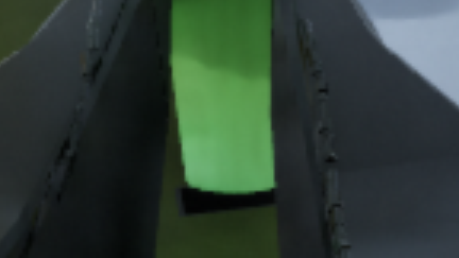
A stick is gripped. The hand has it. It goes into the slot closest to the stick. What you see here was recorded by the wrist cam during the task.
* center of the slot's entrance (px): (234, 195)
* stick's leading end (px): (234, 185)
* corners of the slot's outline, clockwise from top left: (180, 188), (283, 176), (288, 202), (184, 215)
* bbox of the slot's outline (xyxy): [180, 176, 288, 215]
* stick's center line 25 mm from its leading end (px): (229, 112)
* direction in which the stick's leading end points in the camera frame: [0.01, 0.54, 0.84]
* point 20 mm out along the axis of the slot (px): (256, 126)
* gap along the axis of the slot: 4 mm
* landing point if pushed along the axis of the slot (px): (230, 198)

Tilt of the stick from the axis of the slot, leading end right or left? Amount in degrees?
right, 7 deg

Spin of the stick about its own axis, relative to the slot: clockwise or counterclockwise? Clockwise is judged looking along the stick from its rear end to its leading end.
clockwise

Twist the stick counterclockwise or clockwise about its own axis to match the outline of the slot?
counterclockwise

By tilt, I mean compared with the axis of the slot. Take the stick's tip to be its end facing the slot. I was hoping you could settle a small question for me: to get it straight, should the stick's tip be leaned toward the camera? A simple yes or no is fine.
Yes

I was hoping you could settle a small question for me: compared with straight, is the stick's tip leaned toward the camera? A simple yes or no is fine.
No
